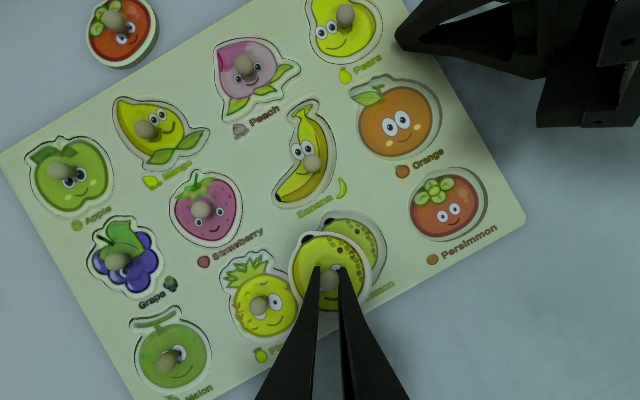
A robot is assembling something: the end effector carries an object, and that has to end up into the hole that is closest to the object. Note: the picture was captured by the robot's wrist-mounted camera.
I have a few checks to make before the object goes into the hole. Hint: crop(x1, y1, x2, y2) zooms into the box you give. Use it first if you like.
crop(240, 180, 430, 370)
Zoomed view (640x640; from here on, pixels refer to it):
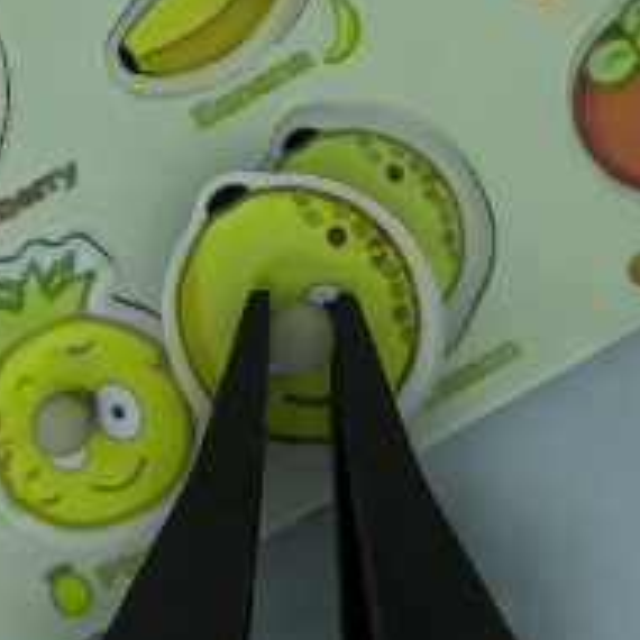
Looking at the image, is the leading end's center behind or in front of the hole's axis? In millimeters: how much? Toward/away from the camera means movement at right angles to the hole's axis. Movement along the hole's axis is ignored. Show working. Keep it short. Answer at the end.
Leading end at (300, 314), hole at (367, 236)
Gap along the axis ≈ 14.7 mm
Pushed straight in, it lands at (299, 289)
Its miss has a component of 35.5 px away from the viewer
Scale that way ≈ 4.93 px/mm
Offset = 35.5 / 4.93 = 7.2 mm
=> 7.2 mm behind
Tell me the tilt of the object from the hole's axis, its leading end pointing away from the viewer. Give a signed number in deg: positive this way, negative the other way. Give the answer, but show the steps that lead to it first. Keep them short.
If it were straight, the object would be seen about 19° from end-on
It's seen about 15° from end-on
Its rear end leans 19 - 15 = 4° toward the viewer, so its leading end points away from the viewer
=> 4
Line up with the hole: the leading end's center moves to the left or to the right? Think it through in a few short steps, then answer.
Leading end at (300, 314), hole at (367, 236)
Gap along the axis ≈ 14.7 mm
Pushed straight in, it lands at (299, 289)
Its miss has a component of 78.7 px to the left
Scale that way ≈ 4.94 px/mm
Offset = 78.7 / 4.94 = 15.9 mm
=> Right
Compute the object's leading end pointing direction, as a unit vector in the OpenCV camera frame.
[0.02, 0.07, 1.00]
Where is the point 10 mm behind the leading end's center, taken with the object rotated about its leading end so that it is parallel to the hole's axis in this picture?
(302, 335)
